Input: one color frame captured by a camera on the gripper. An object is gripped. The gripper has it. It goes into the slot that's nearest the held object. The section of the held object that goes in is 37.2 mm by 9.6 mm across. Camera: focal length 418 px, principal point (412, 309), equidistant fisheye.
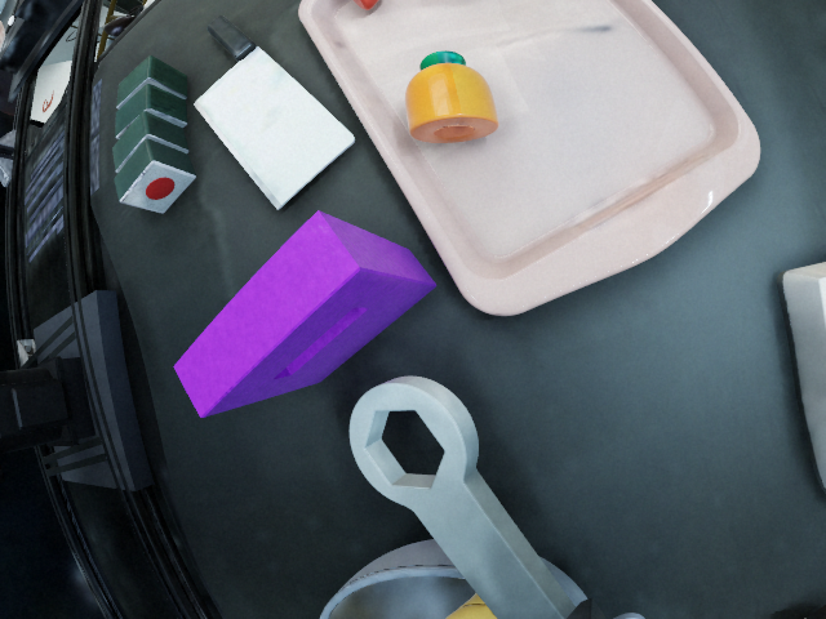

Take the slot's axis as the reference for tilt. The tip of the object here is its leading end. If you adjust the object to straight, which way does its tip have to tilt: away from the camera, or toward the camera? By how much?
Toward the camera, 4 degrees
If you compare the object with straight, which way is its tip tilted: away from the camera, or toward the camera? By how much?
Away from the camera, 4 degrees
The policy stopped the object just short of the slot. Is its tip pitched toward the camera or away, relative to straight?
Its tip is pitched away from the camera.
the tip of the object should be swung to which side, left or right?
left
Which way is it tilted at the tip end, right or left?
right
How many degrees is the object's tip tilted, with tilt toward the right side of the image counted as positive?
2°
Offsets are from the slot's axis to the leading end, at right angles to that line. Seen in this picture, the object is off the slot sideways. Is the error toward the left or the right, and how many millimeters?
Toward the right, 6 mm
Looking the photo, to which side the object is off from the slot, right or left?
Right
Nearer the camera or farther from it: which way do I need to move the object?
Farther from it.
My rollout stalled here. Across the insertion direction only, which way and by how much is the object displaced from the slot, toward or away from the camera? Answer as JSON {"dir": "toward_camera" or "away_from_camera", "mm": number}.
{"dir": "toward_camera", "mm": 13}
